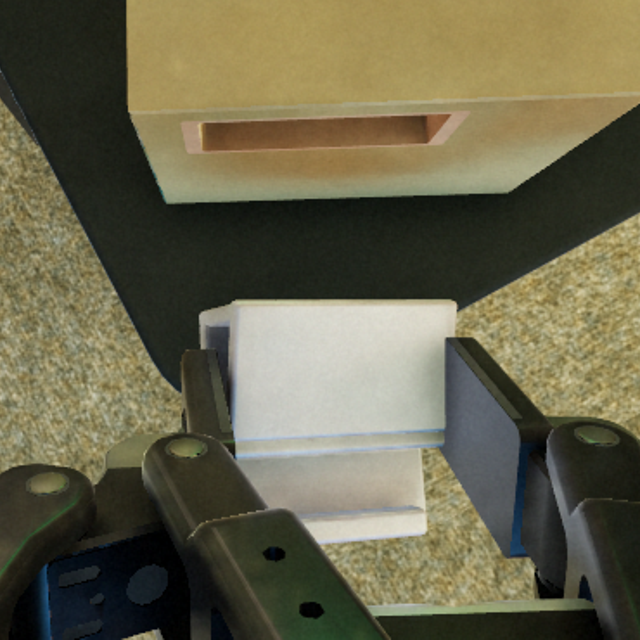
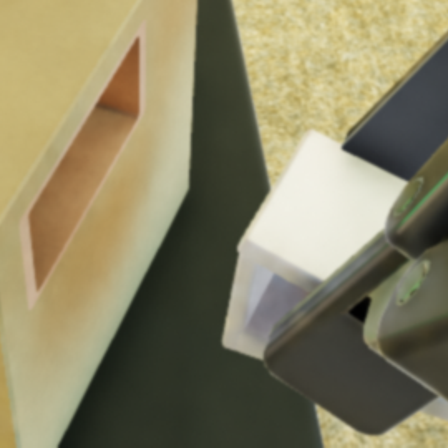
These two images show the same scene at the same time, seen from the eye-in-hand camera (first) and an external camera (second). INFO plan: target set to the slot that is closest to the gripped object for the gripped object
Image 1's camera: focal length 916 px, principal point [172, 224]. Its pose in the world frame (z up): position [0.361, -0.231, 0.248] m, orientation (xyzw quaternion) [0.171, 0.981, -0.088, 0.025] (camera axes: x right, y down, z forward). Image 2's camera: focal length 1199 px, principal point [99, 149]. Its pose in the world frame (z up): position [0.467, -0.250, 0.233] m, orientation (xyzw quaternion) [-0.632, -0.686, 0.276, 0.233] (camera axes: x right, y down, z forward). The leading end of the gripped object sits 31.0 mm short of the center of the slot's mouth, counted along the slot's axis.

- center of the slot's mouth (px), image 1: [318, 134]
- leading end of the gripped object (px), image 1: [325, 303]
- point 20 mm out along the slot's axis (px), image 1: [323, 241]
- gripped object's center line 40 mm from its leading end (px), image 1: [339, 531]
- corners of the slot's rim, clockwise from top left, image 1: [197, 123], [452, 113], [428, 143], [201, 151]
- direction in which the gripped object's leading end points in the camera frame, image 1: [-0.03, -0.98, 0.17]
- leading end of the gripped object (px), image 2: [264, 228]
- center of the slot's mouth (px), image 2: [89, 160]
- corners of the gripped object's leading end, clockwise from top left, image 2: [306, 125], [285, 221], [216, 347], [237, 238]
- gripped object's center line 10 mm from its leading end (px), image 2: [324, 246]
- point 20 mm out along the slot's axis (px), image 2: [201, 194]
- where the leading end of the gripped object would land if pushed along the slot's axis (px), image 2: [90, 174]
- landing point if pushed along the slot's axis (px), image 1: [318, 139]
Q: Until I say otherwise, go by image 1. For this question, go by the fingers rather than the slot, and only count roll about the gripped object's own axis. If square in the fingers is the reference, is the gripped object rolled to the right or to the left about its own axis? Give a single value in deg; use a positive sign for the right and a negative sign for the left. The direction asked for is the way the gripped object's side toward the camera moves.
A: 16
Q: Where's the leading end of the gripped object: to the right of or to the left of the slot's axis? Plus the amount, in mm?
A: left, 0.1 mm
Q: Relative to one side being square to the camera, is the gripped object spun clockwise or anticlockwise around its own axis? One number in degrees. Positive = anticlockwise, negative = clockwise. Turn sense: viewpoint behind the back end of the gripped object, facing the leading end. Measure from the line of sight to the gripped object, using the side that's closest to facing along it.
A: -27
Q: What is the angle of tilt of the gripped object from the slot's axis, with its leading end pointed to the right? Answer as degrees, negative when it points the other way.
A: -1
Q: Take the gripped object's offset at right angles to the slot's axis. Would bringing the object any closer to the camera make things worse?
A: No
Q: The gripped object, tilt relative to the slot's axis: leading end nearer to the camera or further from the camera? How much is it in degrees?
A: 0°
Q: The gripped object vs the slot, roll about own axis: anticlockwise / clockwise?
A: clockwise
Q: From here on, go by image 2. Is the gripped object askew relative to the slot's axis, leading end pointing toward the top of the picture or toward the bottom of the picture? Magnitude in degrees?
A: down, 1°
